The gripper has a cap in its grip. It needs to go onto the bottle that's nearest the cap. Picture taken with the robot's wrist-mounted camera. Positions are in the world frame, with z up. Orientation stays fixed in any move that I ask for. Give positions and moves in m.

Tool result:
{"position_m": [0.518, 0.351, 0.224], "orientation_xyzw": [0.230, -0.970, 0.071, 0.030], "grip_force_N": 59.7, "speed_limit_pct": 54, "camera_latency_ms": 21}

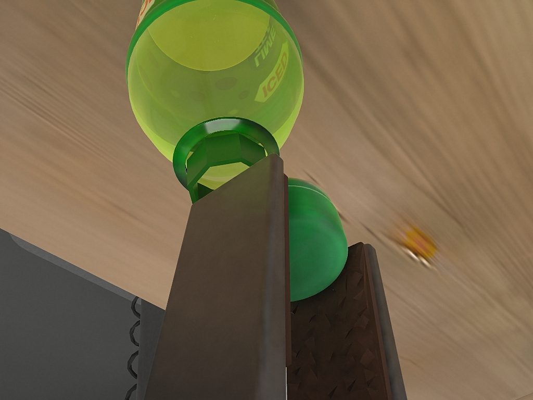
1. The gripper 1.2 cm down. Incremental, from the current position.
[0.000, 0.000, -0.012]
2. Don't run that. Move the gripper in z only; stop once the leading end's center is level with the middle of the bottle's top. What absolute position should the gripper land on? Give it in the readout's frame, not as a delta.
[0.518, 0.351, 0.209]
